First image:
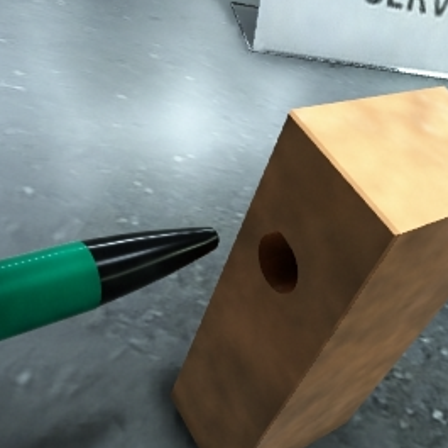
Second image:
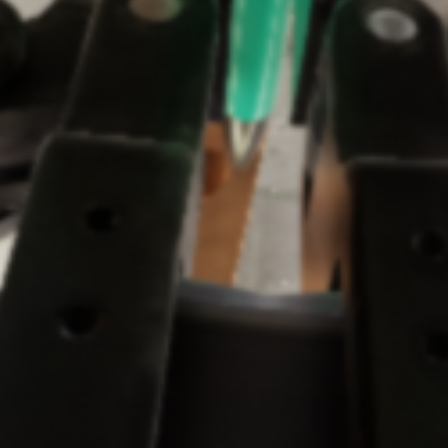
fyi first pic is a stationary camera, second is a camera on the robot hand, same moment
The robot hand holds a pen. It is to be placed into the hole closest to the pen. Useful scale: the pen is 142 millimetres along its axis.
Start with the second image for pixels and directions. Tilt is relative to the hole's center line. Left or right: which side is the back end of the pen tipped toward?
Left
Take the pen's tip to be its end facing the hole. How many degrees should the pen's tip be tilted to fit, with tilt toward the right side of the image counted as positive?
-2°
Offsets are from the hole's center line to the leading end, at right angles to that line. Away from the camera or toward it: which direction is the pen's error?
Toward the camera.
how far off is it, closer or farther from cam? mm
closer, 2.8 mm
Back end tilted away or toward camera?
toward
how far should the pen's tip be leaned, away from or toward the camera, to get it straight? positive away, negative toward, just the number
-2°
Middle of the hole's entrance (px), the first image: [277, 261]
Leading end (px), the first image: [213, 237]
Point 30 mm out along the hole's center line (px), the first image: [112, 318]
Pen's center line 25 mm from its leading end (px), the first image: [65, 280]
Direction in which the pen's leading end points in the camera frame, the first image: [0.74, -0.20, 0.64]
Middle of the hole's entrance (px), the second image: [201, 171]
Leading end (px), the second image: [238, 162]
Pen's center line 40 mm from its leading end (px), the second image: [255, 34]
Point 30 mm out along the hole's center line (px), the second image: [214, 81]
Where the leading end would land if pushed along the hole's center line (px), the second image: [233, 188]
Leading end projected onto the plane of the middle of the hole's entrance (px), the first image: [260, 224]
